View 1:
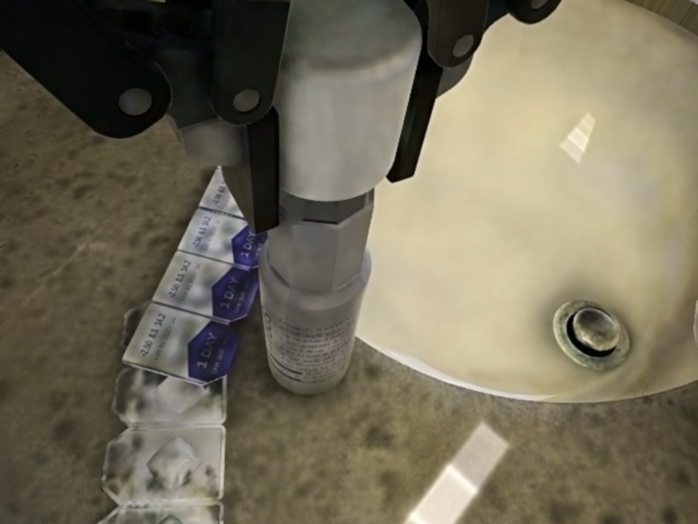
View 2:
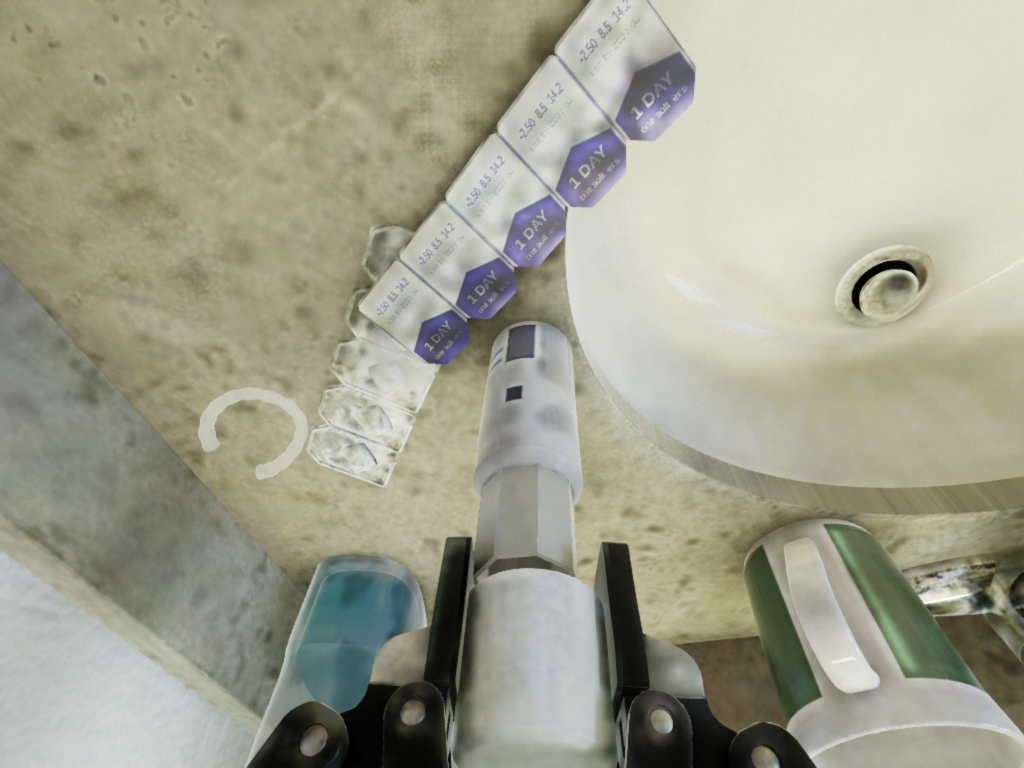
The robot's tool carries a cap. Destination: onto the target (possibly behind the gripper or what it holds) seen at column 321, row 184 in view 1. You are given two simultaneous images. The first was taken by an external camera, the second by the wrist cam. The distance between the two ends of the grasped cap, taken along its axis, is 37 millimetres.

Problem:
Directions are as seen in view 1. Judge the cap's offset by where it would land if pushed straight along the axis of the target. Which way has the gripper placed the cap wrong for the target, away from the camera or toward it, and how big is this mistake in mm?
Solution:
Away from the camera, 4.4 mm.
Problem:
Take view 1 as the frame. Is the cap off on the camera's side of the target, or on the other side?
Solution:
the other side
